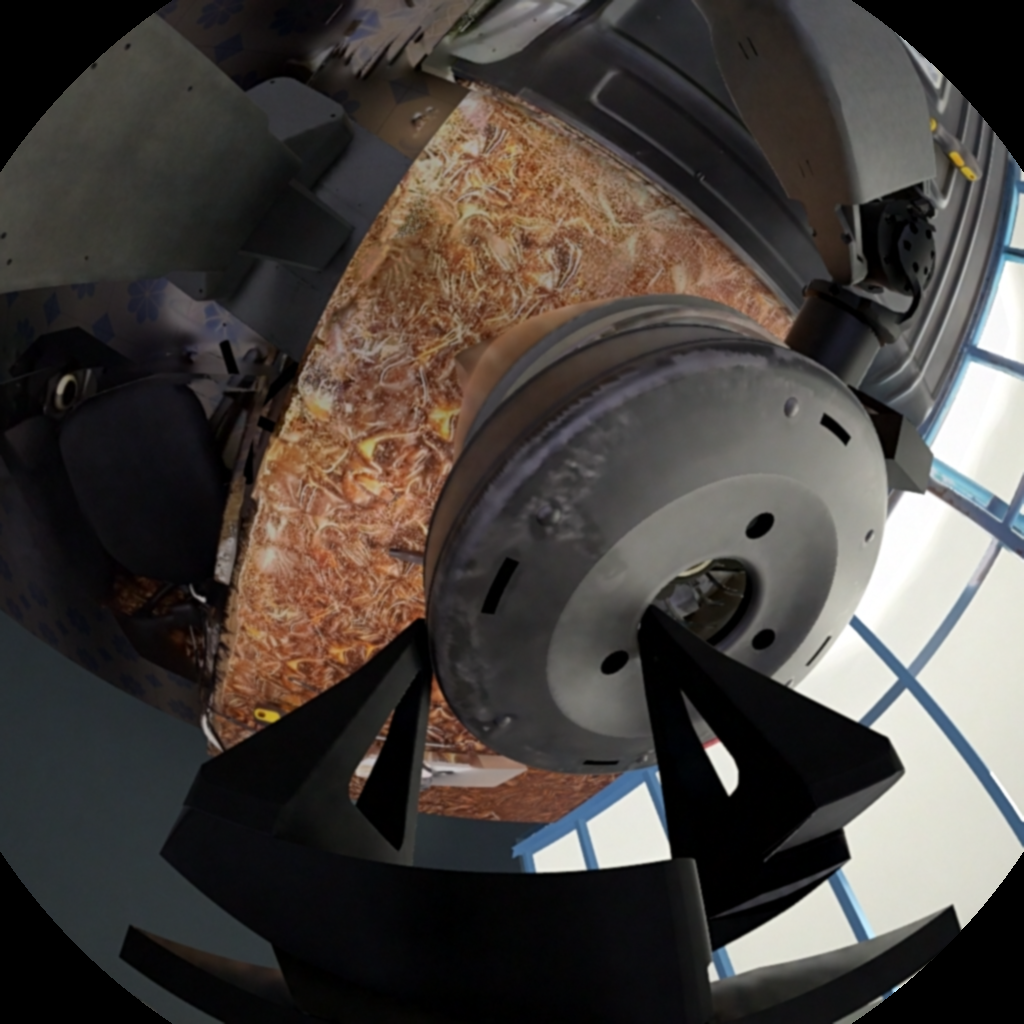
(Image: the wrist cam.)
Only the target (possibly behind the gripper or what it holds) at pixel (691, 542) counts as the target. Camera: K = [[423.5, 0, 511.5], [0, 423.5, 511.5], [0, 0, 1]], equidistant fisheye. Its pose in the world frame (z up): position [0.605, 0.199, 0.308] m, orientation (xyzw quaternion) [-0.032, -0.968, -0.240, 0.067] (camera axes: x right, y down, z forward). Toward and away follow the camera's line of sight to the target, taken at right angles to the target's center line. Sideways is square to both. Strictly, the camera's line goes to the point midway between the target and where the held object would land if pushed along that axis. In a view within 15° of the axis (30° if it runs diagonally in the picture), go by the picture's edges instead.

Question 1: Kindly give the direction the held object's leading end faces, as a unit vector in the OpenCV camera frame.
[-0.13, -0.44, 0.89]

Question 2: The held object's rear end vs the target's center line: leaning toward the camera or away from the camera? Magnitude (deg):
1° toward

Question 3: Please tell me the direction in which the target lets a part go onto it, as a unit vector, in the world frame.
[0.00, 0.00, -1.00]

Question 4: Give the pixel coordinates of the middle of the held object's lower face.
(668, 573)

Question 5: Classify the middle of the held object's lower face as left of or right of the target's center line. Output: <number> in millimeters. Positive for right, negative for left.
-12

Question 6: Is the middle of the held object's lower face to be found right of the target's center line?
no

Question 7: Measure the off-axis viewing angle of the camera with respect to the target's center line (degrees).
45

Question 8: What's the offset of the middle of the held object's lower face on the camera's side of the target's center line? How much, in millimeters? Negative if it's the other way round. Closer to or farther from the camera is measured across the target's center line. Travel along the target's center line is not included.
-2

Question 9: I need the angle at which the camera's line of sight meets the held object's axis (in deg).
45

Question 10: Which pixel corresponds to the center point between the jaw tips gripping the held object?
(535, 630)

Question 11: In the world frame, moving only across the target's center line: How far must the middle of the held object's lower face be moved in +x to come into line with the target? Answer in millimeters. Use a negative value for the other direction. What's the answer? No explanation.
-8

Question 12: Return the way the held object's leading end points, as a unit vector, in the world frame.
[-0.01, 0.02, -1.00]

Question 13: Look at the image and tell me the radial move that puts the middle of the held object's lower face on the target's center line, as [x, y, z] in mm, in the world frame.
[-7.9, -9.6, 0.0]

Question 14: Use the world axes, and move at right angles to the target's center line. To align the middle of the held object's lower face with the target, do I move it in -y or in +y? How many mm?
10 mm -y

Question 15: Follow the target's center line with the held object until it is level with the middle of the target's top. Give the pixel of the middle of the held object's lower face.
(666, 570)

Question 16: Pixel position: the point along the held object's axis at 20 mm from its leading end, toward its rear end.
(696, 611)
